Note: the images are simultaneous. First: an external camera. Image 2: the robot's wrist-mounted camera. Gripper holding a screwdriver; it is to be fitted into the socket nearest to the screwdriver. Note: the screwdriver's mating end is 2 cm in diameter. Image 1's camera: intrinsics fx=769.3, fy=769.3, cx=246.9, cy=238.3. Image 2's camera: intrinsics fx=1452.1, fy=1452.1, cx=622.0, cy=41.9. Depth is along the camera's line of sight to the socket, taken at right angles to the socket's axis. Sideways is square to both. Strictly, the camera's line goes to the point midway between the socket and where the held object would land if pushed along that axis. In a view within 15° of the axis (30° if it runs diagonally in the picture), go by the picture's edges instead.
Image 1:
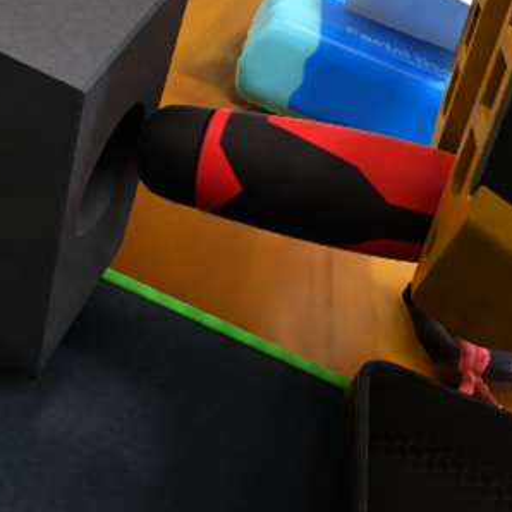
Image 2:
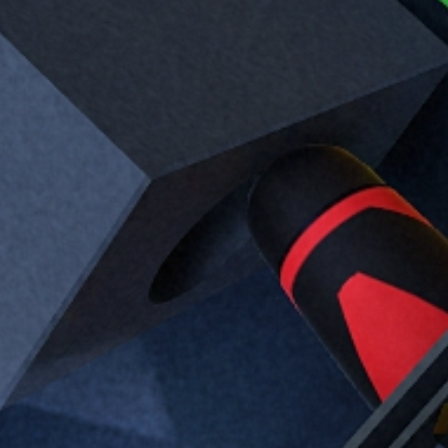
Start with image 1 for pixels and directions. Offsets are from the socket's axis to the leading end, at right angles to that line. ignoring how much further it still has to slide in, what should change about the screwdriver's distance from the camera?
make it closer
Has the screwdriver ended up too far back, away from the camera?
Yes
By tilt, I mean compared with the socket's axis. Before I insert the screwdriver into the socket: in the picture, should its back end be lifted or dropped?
Dropped
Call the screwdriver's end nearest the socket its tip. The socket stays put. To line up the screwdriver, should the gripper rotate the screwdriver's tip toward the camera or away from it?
Rotate the tip 8° toward the camera.
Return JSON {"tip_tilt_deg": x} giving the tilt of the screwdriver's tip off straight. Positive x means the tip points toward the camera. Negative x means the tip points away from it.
{"tip_tilt_deg": -8}
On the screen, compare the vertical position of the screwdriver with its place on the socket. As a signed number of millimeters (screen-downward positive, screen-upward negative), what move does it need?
+6 mm
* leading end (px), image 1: [140, 144]
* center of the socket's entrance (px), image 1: [111, 169]
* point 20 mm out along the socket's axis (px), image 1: [222, 221]
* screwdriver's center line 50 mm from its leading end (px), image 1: [424, 207]
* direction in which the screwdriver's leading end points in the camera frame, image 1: [-0.96, -0.23, 0.14]
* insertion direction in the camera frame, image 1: [-0.90, -0.43, 0.01]
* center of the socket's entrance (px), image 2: [222, 233]
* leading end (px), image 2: [281, 172]
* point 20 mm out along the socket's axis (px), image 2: [332, 340]
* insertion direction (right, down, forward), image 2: [-0.74, -0.65, 0.16]
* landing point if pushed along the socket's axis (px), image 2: [277, 167]
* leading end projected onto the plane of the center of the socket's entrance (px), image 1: [136, 142]
